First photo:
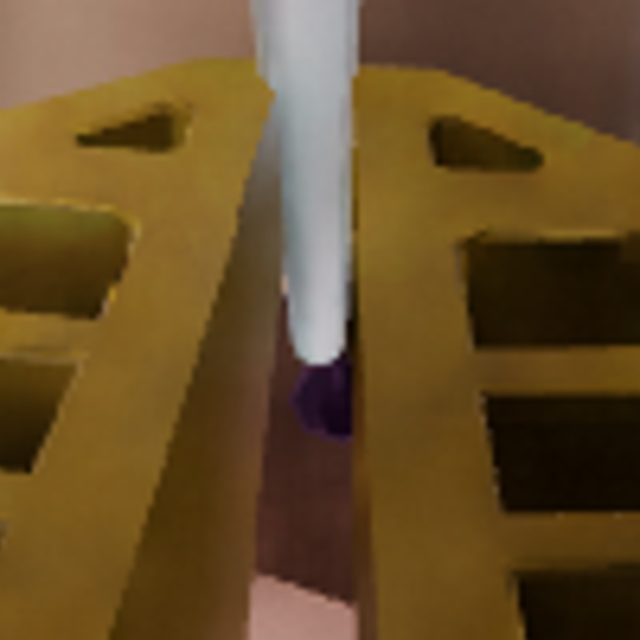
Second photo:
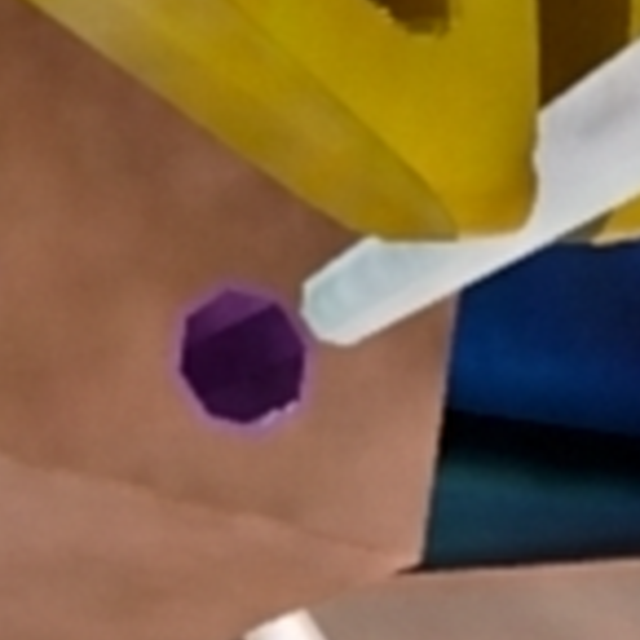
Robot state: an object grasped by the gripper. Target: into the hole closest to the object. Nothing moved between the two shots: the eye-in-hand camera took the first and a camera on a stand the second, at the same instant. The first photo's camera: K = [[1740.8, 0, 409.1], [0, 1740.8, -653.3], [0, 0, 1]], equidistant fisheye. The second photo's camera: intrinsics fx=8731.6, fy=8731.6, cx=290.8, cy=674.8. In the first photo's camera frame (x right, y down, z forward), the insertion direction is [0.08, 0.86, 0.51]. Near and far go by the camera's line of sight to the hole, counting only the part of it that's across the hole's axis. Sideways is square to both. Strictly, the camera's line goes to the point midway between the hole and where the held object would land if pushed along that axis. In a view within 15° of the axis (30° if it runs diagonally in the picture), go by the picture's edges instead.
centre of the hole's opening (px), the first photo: (340, 398)
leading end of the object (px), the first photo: (319, 347)
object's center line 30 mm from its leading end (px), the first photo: (309, 107)
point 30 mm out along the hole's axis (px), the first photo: (285, 187)
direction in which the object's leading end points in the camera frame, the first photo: [-0.02, 0.85, 0.52]
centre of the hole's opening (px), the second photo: (243, 358)
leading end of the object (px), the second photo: (333, 309)
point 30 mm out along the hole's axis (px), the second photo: (524, 220)
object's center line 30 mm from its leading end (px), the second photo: (561, 167)
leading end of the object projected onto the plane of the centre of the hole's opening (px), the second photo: (249, 350)
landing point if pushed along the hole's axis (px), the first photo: (334, 402)

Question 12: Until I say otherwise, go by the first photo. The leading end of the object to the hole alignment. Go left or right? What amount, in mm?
right, 0.5 mm

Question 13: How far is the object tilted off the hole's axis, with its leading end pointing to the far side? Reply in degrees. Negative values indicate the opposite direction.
2

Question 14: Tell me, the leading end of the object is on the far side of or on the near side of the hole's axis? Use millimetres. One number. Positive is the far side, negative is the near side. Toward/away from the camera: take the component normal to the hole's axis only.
-0.2

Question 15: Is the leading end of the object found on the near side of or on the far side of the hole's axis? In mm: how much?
near side, 0.2 mm

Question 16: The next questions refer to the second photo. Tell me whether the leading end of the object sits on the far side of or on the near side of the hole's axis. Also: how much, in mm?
far side, 0.5 mm
